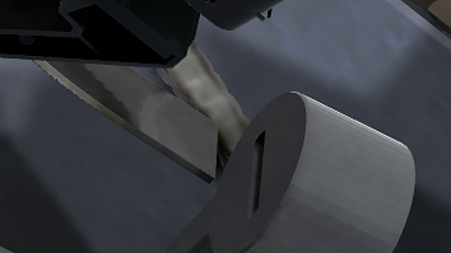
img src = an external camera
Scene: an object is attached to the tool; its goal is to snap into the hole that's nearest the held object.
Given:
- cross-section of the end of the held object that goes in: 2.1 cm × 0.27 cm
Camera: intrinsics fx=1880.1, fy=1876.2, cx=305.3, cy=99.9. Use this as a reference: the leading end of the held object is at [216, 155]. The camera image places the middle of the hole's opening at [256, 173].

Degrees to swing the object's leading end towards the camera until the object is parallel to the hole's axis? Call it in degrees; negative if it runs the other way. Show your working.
If it were straight, the object would be seen about 70° from end-on
It's seen about 69° from end-on
Its back end leans 70 - 69 = 1° nearer to the camera, so its leading end points further from the camera
=> 1
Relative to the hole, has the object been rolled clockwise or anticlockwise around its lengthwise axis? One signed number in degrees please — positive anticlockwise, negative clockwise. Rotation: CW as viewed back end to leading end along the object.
13
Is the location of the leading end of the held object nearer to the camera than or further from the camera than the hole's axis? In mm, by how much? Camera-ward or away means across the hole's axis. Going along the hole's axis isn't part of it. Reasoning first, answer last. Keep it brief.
Leading end at [216, 155], hole at [256, 173]
Gap along the axis ≈ 8.1 mm
Pushed straight in, it lands at [248, 170]
Its miss has a component of 8.5 px further from the camera
Scale that way ≈ 1.73 px/mm
Offset = 8.5 / 1.73 = 4.9 mm
=> 4.9 mm further
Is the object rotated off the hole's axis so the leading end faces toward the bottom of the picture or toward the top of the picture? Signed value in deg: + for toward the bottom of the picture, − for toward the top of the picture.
4
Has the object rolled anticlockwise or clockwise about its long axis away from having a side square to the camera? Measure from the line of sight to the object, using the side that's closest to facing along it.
Clockwise
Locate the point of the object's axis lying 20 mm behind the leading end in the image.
[136, 110]
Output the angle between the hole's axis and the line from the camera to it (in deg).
69
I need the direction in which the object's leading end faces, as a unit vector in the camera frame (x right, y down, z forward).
[0.80, 0.47, 0.38]
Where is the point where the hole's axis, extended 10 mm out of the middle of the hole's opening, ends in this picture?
[215, 154]
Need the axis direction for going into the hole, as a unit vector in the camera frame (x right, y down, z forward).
[0.83, 0.41, 0.37]
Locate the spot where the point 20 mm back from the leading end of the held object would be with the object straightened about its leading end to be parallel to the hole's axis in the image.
[133, 116]
